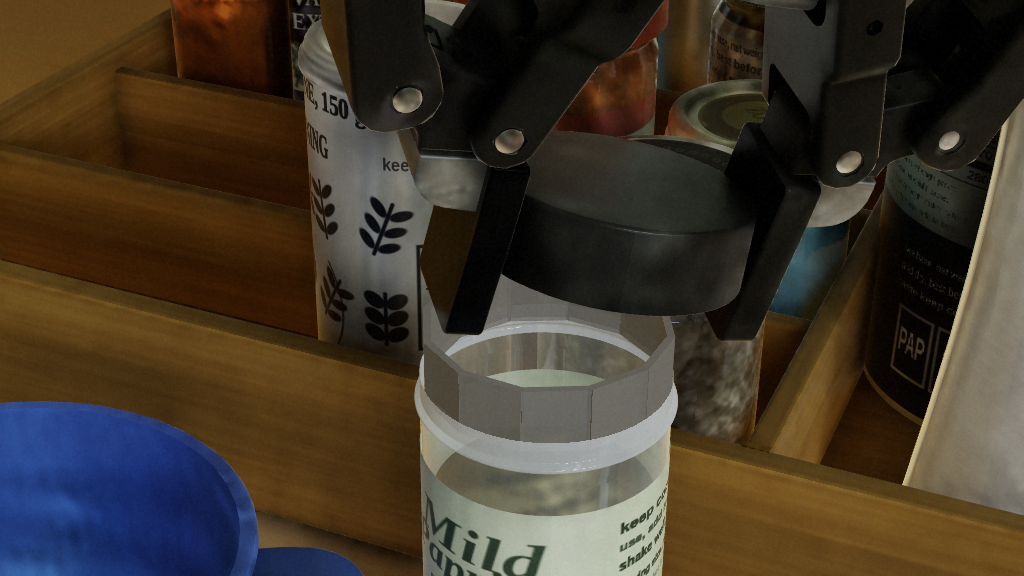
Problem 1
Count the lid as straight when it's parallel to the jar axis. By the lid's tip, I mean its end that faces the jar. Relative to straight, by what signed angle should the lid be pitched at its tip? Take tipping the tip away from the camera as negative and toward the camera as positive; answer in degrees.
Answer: -7.6°
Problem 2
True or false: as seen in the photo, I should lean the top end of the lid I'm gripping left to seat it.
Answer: True
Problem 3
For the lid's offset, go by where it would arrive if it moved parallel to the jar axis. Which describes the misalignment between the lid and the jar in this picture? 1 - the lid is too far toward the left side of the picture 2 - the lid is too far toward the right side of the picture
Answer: 2
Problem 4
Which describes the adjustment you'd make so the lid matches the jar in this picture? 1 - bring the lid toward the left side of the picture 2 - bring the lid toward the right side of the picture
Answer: 1
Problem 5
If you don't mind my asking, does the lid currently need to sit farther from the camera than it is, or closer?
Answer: closer
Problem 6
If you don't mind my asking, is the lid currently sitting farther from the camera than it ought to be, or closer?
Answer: farther
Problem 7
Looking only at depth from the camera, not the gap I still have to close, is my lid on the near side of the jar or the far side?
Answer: It's on the far side.
